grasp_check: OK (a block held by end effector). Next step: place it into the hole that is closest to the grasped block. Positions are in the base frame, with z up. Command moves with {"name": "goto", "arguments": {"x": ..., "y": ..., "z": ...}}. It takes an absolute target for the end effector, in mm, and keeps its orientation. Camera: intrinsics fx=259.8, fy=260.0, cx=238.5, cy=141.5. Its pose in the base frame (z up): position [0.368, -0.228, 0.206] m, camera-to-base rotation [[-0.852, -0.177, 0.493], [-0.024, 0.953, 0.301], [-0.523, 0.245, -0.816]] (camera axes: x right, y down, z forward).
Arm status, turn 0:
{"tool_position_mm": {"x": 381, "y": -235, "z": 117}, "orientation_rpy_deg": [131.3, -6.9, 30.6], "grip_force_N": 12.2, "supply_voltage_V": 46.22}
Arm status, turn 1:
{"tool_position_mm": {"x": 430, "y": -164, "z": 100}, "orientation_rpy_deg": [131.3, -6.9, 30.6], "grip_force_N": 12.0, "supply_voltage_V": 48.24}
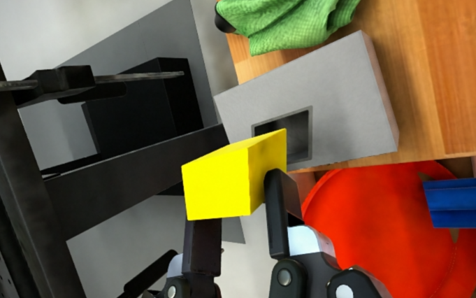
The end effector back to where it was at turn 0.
{"name": "goto", "arguments": {"x": 381, "y": -235, "z": 117}}
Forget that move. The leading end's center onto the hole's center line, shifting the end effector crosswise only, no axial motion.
{"name": "goto", "arguments": {"x": 430, "y": -168, "z": 100}}
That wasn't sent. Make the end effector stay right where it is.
{"name": "goto", "arguments": {"x": 430, "y": -164, "z": 100}}
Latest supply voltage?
48.24 V
